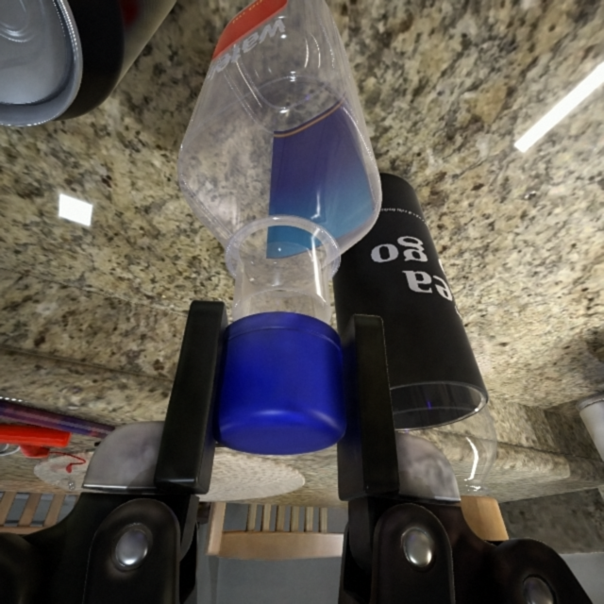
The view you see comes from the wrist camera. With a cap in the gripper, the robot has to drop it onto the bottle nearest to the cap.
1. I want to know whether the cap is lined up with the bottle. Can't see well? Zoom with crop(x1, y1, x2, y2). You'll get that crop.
crop(130, 240, 420, 530)
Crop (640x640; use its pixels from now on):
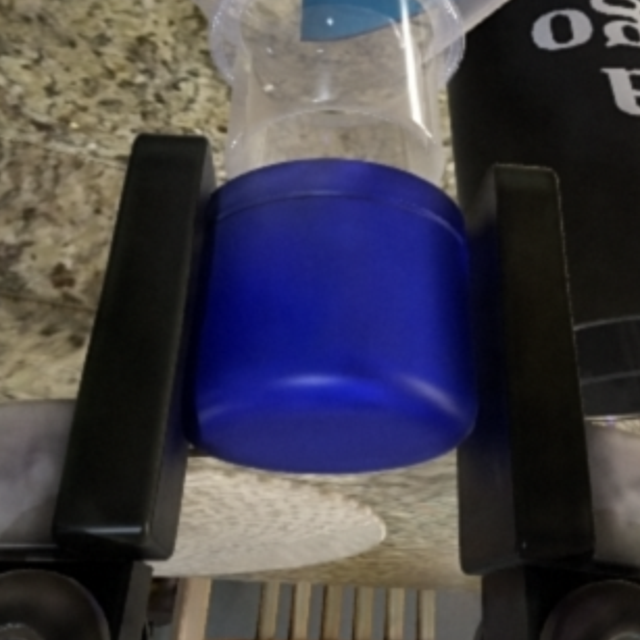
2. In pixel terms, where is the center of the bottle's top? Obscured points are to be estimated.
[334, 169]
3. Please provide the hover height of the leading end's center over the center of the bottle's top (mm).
5.9 mm
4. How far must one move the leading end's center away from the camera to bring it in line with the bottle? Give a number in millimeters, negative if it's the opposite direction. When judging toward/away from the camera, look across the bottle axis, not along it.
-4.5
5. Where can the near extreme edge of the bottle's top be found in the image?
[336, 98]
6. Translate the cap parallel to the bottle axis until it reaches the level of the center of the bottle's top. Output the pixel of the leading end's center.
[332, 190]
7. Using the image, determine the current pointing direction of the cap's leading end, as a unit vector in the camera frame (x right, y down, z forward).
[-0.01, -0.80, 0.60]
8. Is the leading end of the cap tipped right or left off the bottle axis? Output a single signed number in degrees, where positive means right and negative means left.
0.4
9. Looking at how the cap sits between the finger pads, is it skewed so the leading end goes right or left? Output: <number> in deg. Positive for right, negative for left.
-0.8
